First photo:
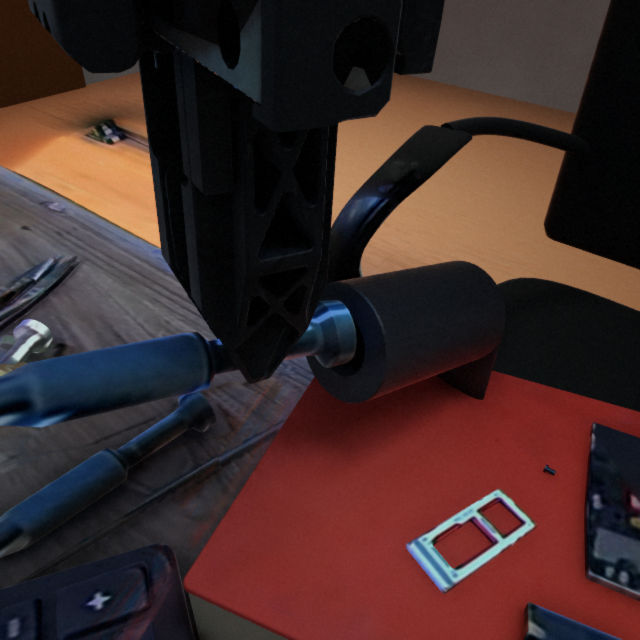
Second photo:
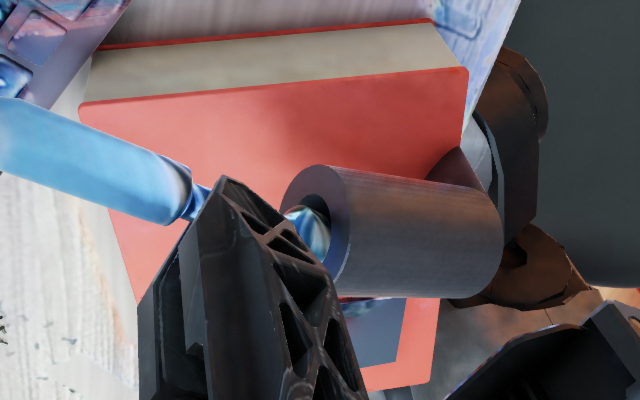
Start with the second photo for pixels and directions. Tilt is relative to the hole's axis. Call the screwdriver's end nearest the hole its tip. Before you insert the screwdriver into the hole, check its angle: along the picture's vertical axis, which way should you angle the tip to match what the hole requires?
Up

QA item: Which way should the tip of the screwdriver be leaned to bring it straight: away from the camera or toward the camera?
The tip should be leaned 3° toward the camera.

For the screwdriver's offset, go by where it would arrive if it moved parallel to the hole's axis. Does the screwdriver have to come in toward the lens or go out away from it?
out

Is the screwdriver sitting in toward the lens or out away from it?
in

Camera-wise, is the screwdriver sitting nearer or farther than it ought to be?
nearer

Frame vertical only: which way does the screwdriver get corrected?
Toward the top
